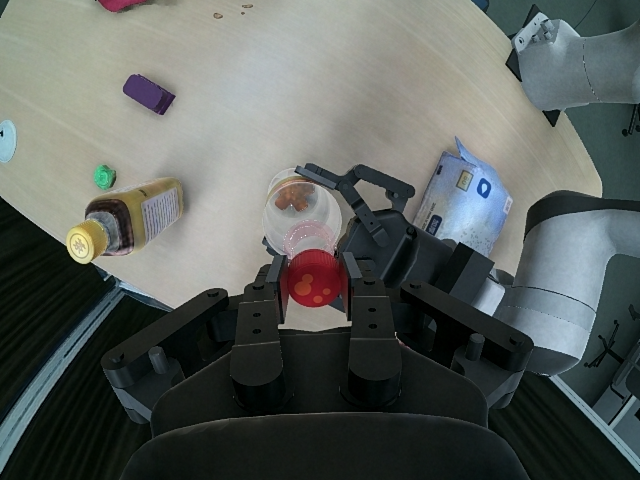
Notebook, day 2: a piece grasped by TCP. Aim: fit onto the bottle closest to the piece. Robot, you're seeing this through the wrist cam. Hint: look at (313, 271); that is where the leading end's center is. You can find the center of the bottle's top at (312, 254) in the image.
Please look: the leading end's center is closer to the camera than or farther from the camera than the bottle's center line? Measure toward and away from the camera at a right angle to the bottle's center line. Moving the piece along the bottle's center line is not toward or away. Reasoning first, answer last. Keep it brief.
Leading end at (313, 271), bottle at (312, 254)
Gap along the axis ≈ 3.2 mm
Pushed straight on, it lands at (313, 269)
Its miss has a component of 14.4 px farther from the camera
Scale that way ≈ 1.6 px/mm
Offset = 14.4 / 1.6 = 9.0 mm
So: farther
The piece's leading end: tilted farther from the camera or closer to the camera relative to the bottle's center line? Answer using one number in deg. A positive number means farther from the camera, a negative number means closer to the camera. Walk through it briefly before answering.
If it were straight, the piece would be seen about 26° from end-on
It's seen about 30° from end-on
Its tail end leans 30 - 26 = 4° farther from the camera, so its leading end points closer to the camera
So: -4
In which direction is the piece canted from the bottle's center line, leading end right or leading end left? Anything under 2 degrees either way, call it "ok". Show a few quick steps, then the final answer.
Leading end at (313, 271)
10 mm back along its center line: (314, 281)
If it were straight, that would be at (316, 279)
The difference has a component of 2.4 px left
At about 1.86 px/mm, that's 2.4 / 1.86 = 1.3 mm
Its tail end leans asin(1.3 / 10) = 7° that way, so its leading end points right
So: right
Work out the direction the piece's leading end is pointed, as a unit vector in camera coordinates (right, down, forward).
[-0.05, -0.40, 0.91]
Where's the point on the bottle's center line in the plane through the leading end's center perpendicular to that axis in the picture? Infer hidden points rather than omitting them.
(313, 256)
